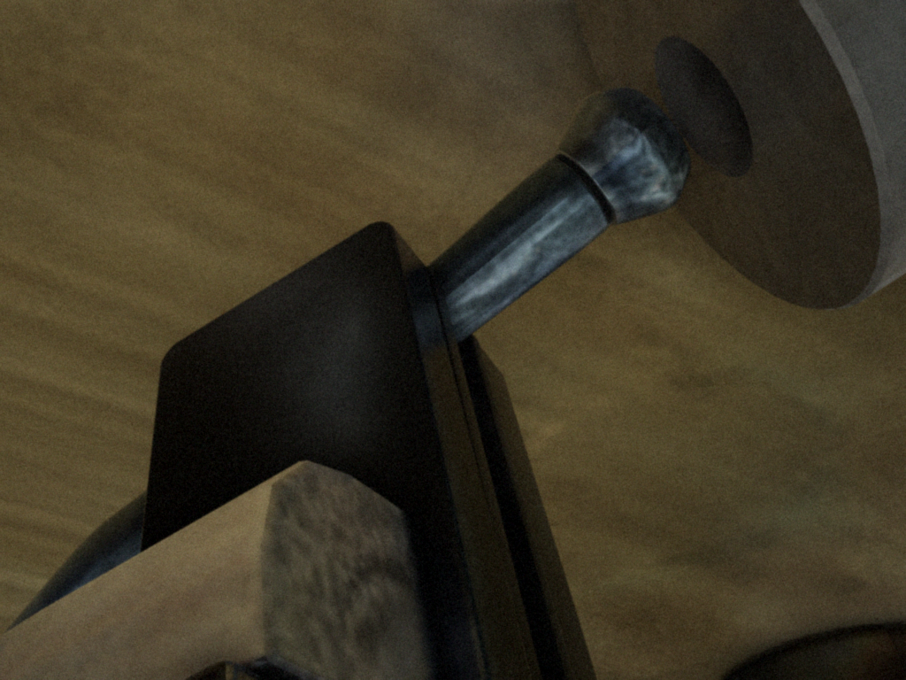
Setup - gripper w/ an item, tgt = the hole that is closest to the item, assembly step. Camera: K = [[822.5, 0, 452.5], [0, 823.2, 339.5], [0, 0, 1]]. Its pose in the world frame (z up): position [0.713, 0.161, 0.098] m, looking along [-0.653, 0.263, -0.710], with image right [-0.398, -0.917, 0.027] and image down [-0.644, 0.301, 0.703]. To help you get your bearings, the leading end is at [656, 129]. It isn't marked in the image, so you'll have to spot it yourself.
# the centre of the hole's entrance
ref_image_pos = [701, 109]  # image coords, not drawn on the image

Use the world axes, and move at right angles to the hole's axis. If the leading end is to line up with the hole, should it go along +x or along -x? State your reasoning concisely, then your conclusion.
Move toward the bottom of the picture ≈ 0.5 mm, along [-0.81, -0.22, 0.55]
Move to the far side ≈ 0.5 mm, along [-0.59, 0.29, -0.75]
x: 0.5 × -0.81 + 0.5 × -0.59 = -0.7 mm
So: -x

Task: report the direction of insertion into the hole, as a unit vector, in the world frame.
[0.00, -0.93, -0.37]

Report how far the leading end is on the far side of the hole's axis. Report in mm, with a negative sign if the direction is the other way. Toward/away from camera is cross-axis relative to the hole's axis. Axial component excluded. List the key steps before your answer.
Leading end at [656, 129], hole at [701, 109]
Gap along the axis ≈ 4.1 mm
Pushed straight in, it lands at [700, 102]
Its miss has a component of 2.6 px to the near side
Scale that way ≈ 5.26 px/mm
Offset = 2.6 / 5.26 = 0.5 mm
So: -0.5

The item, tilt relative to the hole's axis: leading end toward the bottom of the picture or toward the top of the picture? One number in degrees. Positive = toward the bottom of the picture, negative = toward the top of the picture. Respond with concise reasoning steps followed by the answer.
Leading end at [656, 129]
10 mm back along its center line: [559, 209]
If it were straight, that would be at [551, 196]
The difference has a component of 15.1 px toward the bottom of the picture
At about 12.63 px/mm, that's 15.1 / 12.63 = 1.2 mm
Its back end leans asin(1.2 / 10) = 7° that way, so its leading end points toward the top of the picture
So: -7

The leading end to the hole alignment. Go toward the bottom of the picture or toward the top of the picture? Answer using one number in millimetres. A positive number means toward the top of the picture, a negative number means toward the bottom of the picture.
-0.5

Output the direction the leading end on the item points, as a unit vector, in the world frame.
[0.09, -0.90, -0.43]

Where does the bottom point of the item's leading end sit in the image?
[694, 178]

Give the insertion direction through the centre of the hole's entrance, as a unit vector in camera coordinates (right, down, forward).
[0.84, -0.54, 0.02]

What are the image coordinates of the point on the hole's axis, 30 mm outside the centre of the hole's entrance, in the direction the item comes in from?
[385, 309]

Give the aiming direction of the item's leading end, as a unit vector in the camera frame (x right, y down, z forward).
[0.77, -0.63, 0.01]

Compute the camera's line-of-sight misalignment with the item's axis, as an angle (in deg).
70°

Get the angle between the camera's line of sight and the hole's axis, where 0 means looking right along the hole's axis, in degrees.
67°

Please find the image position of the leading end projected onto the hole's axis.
[658, 136]

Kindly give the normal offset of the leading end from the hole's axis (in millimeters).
0.7 mm
